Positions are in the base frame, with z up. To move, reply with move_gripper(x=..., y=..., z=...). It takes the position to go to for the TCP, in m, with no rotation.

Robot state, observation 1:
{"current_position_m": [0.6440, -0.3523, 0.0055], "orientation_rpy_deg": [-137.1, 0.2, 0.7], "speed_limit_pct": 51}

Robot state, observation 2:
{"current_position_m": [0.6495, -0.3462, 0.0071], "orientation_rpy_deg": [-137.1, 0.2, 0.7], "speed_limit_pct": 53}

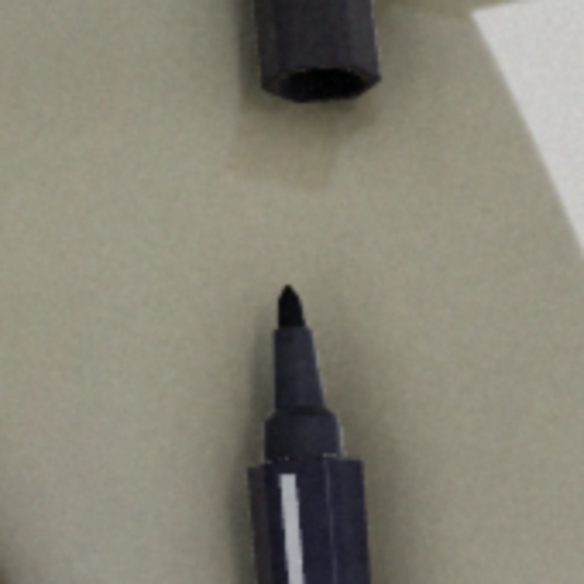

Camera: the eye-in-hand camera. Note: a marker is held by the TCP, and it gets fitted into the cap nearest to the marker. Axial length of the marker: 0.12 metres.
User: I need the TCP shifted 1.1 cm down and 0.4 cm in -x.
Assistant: move_gripper(x=0.6455, y=-0.3462, z=-0.0039)

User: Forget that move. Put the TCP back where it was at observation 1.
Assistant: move_gripper(x=0.6440, y=-0.3523, z=0.0055)

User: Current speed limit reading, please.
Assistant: 53%
